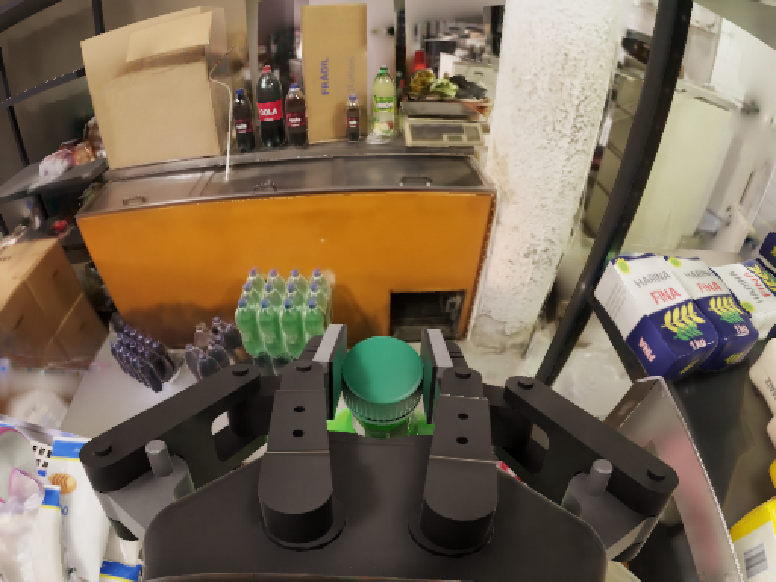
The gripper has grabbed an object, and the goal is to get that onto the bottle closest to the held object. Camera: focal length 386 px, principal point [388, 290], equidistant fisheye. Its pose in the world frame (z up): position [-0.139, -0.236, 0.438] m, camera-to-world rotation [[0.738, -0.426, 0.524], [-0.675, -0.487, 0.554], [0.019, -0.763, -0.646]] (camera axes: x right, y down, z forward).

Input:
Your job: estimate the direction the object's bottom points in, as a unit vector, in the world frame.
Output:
[0.04, 0.07, -1.00]

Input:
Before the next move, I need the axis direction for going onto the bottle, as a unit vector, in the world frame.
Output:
[0.00, 0.00, -1.00]

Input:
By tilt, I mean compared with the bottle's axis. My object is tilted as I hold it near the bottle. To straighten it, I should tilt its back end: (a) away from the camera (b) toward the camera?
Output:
a

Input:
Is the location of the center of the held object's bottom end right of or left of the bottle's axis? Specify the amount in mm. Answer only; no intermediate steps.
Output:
left, 0.3 mm

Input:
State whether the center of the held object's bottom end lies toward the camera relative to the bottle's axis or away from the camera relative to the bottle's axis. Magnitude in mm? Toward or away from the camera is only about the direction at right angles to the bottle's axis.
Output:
away, 0.4 mm

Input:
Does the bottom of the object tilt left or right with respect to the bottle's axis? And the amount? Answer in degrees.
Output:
left, 1°

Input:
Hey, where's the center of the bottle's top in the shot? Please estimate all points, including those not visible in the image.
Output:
[382, 408]

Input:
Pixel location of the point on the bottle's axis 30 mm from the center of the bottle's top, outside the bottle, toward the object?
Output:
[383, 363]

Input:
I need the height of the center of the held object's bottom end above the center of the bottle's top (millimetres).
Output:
12.9 mm

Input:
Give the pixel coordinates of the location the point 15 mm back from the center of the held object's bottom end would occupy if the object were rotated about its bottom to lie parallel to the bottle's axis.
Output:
[382, 366]

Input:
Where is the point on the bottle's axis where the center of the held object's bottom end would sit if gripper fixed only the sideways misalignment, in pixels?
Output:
[382, 390]

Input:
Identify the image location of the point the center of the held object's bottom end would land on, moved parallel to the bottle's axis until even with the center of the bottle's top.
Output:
[381, 407]

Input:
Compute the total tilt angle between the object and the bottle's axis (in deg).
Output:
4°
